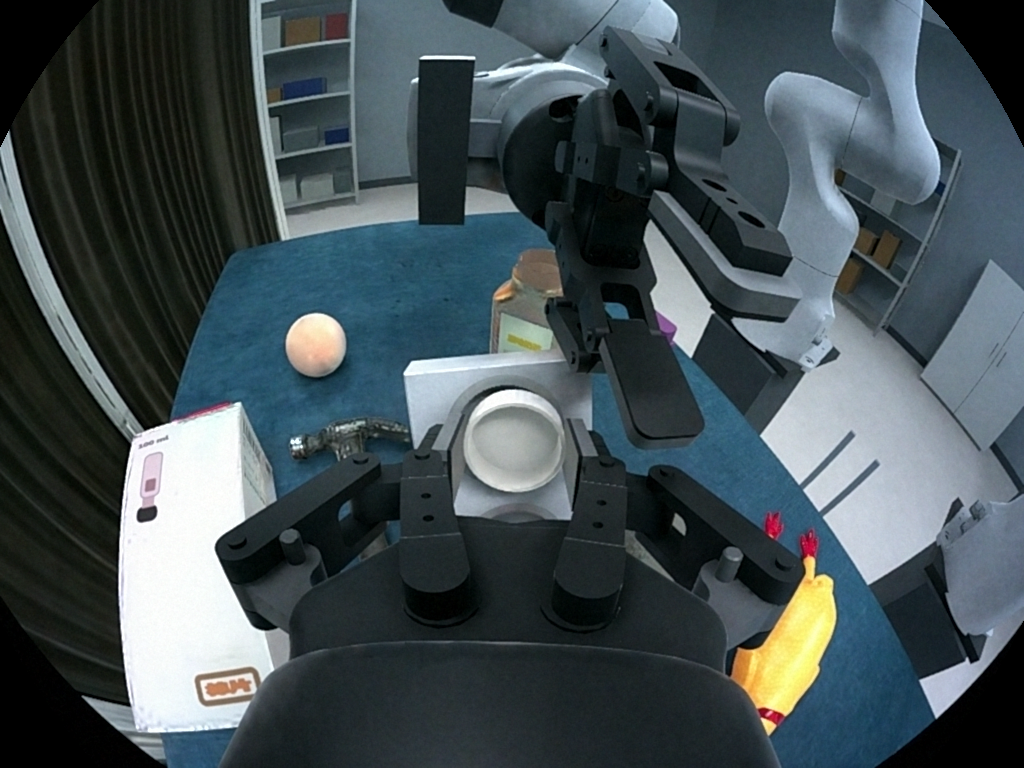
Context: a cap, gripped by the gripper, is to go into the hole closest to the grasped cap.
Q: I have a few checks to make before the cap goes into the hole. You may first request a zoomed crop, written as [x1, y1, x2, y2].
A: [380, 340, 610, 570]
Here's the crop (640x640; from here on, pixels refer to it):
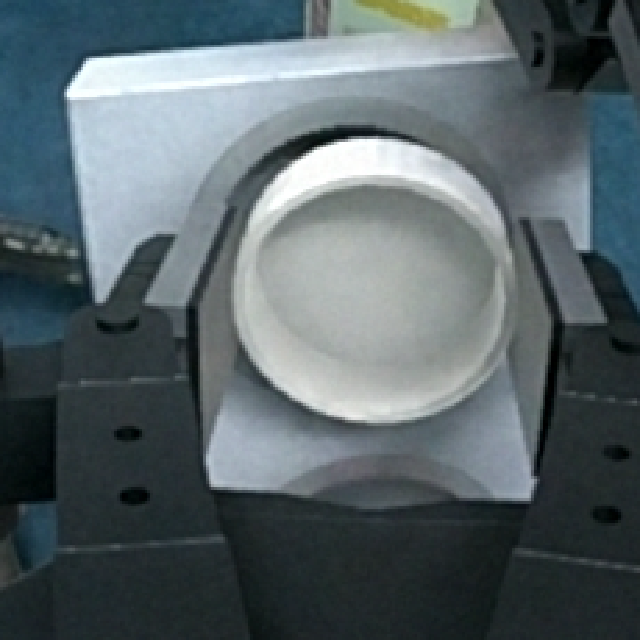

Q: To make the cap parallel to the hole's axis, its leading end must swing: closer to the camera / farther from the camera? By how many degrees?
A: Farther, 2°

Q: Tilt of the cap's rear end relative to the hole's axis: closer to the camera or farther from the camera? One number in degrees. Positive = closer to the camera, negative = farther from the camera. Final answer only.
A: -2

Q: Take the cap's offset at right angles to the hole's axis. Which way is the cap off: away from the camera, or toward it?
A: toward

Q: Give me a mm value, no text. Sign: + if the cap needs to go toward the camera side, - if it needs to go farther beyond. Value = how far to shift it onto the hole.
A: -1.4

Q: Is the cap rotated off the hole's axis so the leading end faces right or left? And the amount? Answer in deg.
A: Right, 10°

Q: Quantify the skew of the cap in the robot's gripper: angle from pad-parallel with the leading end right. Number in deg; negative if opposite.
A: 1

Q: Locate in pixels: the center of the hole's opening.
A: (350, 260)

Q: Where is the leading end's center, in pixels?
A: (376, 258)

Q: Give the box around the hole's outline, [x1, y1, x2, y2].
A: [210, 125, 487, 382]

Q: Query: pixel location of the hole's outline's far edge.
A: (391, 377)

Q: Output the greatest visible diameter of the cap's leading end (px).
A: 263 px

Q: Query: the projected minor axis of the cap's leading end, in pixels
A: 232 px

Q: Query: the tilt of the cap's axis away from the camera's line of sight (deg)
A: 26°

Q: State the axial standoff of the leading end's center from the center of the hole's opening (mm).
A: 5.9 mm

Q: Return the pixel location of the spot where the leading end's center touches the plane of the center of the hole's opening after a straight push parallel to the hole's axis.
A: (371, 245)

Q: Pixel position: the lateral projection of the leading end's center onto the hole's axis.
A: (355, 274)
